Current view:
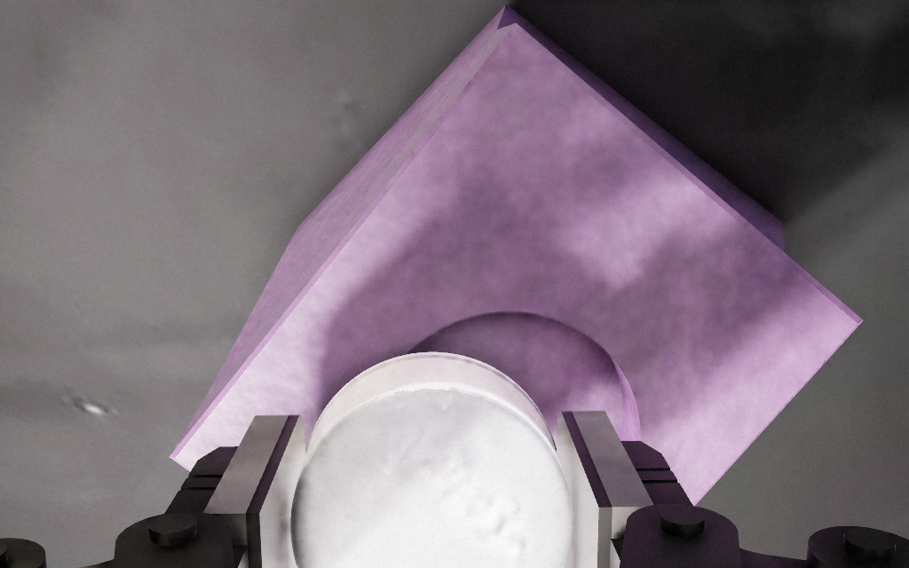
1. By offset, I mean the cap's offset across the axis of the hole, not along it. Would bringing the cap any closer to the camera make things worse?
No

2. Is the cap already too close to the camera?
No

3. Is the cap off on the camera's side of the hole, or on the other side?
the other side

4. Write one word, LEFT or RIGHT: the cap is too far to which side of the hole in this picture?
LEFT

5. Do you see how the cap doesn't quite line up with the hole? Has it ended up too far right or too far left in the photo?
It's ended up too far left.

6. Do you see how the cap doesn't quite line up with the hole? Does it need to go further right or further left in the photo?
It needs to go further right.

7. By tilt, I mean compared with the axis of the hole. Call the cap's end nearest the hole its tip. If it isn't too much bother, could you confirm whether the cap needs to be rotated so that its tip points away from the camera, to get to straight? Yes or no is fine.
No

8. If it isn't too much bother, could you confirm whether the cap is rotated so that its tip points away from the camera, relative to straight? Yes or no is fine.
Yes
